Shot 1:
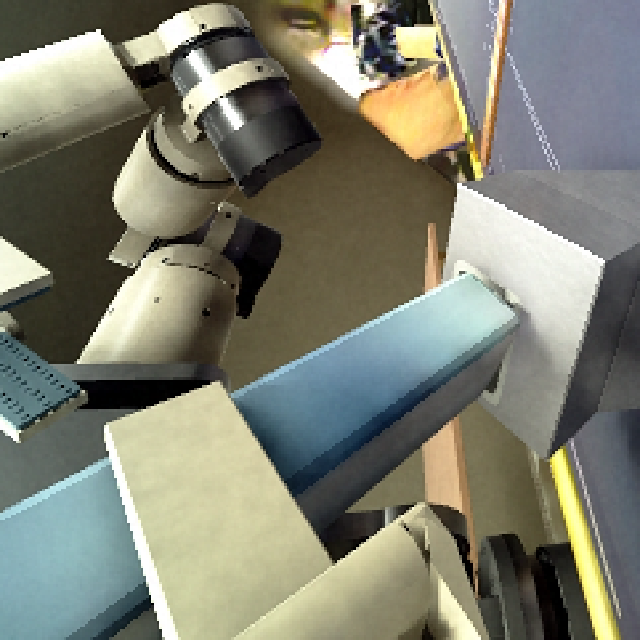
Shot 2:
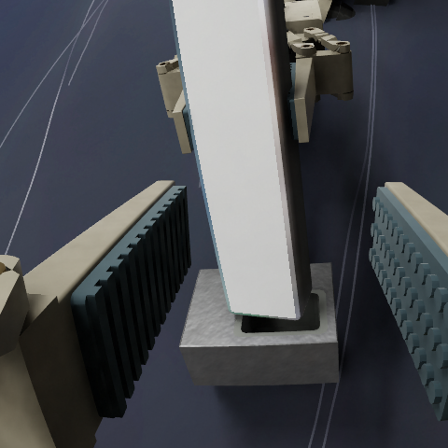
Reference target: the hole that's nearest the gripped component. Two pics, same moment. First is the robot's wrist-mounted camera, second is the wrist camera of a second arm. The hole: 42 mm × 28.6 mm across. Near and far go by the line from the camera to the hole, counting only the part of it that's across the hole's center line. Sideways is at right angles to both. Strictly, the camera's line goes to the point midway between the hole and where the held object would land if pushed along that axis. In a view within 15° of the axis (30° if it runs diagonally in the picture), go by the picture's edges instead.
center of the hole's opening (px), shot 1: [476, 332]
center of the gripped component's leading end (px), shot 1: [478, 330]
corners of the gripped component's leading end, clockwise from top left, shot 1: [471, 269], [526, 317], [485, 390], [437, 341]
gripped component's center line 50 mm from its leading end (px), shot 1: [375, 401]
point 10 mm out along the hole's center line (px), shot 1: [458, 342]
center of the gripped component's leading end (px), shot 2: [271, 302]
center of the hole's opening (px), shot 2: [280, 312]
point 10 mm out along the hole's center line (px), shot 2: [279, 299]
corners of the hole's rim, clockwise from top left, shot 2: [245, 296], [318, 292], [320, 330], [240, 333]
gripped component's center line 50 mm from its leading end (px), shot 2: [258, 222]
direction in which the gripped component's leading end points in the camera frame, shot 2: [0.10, 0.87, 0.48]
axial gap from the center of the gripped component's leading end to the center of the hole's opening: 4.2 mm
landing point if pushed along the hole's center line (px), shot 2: [272, 308]
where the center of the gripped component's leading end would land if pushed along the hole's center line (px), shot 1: [485, 326]
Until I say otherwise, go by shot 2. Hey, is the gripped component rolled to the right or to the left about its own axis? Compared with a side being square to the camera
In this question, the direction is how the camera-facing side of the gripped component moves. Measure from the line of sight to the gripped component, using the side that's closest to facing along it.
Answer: left
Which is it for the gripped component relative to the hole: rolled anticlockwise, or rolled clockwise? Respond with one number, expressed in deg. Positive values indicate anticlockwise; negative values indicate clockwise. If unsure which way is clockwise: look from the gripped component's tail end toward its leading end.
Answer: -13
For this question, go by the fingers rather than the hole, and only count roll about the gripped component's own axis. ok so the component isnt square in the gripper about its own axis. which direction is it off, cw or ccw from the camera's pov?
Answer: cw
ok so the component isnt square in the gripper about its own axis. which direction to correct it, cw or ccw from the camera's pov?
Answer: ccw
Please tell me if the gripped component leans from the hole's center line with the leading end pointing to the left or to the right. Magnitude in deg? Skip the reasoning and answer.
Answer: 0°
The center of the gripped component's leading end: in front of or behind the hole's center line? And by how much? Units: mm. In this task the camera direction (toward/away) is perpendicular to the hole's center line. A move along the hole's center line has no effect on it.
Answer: behind, 4.3 mm
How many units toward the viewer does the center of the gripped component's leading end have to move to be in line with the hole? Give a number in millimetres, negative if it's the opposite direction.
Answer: 4.3
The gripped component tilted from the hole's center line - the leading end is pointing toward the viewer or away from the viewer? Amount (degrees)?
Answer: toward, 5°
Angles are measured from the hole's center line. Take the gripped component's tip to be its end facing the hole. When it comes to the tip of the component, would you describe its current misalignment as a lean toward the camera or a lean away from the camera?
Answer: Toward
